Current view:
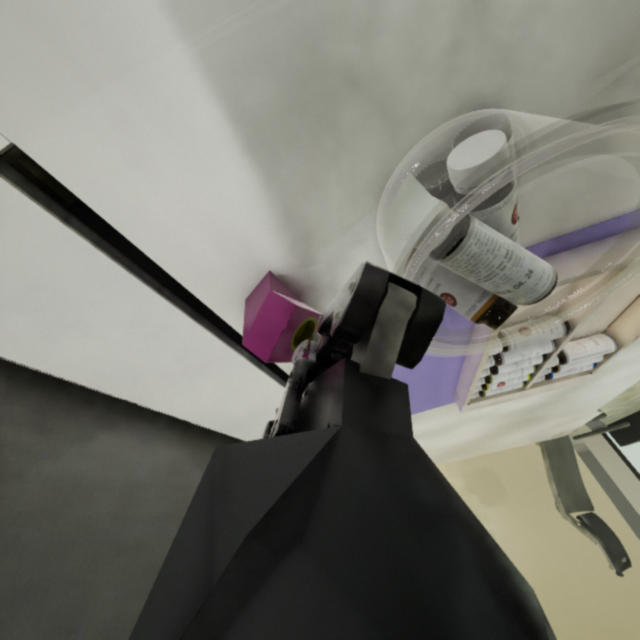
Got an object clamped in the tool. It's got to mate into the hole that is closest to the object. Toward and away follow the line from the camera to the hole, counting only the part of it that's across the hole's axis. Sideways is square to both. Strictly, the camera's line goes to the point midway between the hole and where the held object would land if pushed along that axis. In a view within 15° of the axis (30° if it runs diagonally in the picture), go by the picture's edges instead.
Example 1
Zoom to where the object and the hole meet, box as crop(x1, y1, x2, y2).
crop(250, 310, 350, 410)
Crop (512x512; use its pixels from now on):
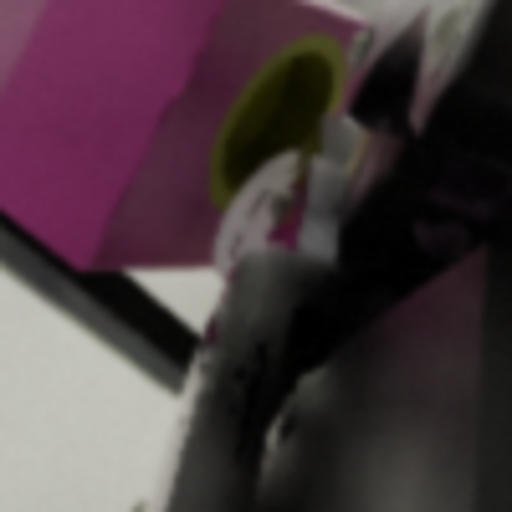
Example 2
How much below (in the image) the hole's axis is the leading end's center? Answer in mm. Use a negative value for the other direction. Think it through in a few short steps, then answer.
Leading end at (265, 217), hole at (280, 125)
Gap along the axis ≈ 5.3 mm
Pushed straight in, it lands at (237, 197)
Its miss has a component of 83.7 px toward the bottom of the picture
Scale that way ≈ 7.26 px/mm
Offset = 83.7 / 7.26 = 11.5 mm
So: +11.5
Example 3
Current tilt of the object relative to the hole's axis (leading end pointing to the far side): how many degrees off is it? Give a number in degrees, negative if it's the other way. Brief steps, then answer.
Leading end at (265, 217)
10 mm back along its center line: (320, 254)
If it were straight, that would be at (320, 255)
The difference has a component of 0.7 px to the near side
At about 2.93 px/mm, that's 0.7 / 2.93 = 0.2 mm
Its rear end leans asin(0.2 / 10) = 1° that way, so its leading end points to the far side
So: +1
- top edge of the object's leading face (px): (306, 153)
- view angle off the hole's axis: 63°
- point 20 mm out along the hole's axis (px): (393, 198)
